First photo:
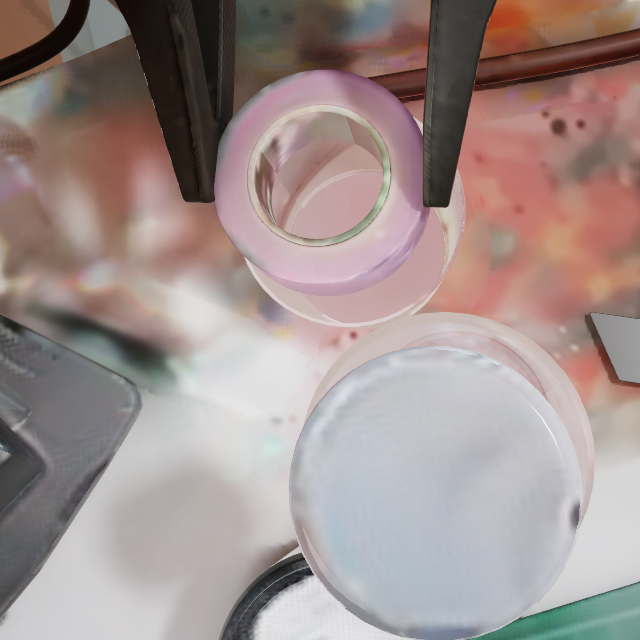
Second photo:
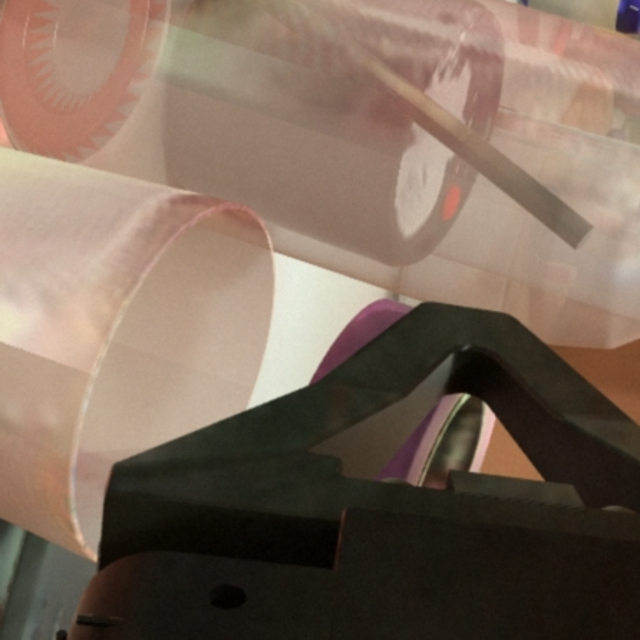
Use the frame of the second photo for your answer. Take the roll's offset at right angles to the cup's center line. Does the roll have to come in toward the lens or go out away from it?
in
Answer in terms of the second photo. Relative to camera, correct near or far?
Near
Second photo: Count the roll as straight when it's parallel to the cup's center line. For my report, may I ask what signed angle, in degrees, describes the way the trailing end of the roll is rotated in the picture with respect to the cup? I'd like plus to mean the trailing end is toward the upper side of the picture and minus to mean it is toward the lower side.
-2°
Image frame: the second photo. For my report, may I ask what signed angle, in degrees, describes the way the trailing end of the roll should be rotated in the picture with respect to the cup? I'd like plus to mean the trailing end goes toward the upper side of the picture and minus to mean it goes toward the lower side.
+2°
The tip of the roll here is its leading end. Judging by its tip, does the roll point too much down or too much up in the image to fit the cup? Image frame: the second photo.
up
